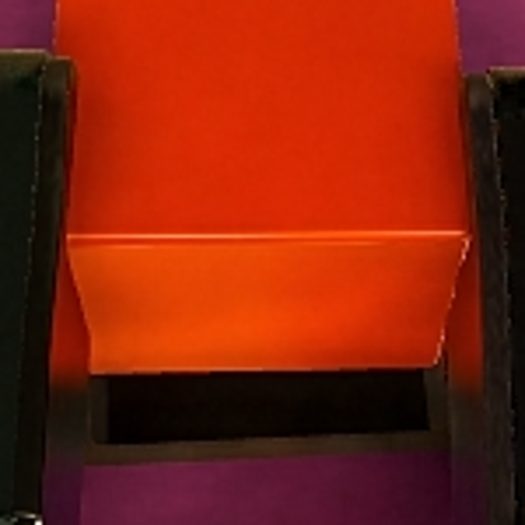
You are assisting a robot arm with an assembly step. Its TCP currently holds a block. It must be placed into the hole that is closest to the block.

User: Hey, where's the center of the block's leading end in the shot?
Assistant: x=257, y=220

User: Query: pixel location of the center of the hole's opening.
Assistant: x=263, y=280

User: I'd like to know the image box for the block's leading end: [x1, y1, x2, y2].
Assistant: [80, 78, 438, 377]

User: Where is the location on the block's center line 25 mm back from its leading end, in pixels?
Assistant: x=257, y=77

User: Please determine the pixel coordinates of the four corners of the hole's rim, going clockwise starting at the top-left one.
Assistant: x=92, y=144, x=419, y=131, x=451, y=429, x=90, y=446

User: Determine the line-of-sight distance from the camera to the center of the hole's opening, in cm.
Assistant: 15.5 cm

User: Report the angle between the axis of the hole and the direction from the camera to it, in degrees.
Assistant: 26°

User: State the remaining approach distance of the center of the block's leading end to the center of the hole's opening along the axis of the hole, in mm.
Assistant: 9.1 mm

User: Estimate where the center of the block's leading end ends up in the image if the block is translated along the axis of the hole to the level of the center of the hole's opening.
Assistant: x=257, y=263

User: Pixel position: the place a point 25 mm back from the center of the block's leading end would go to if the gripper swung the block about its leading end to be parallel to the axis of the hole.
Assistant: x=255, y=72

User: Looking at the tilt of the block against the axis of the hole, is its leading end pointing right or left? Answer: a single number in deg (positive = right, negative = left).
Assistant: 0

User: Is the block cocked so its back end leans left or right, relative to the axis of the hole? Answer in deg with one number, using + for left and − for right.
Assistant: 0

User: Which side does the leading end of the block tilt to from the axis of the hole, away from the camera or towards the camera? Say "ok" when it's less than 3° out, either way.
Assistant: ok

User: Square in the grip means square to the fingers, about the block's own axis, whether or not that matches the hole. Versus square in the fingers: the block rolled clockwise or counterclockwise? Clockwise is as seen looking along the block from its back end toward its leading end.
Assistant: Counterclockwise

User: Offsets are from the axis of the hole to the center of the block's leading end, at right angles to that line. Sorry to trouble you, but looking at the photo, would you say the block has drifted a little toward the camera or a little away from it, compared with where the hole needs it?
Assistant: away

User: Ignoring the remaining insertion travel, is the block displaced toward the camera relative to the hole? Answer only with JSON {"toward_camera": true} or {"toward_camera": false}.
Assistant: {"toward_camera": false}
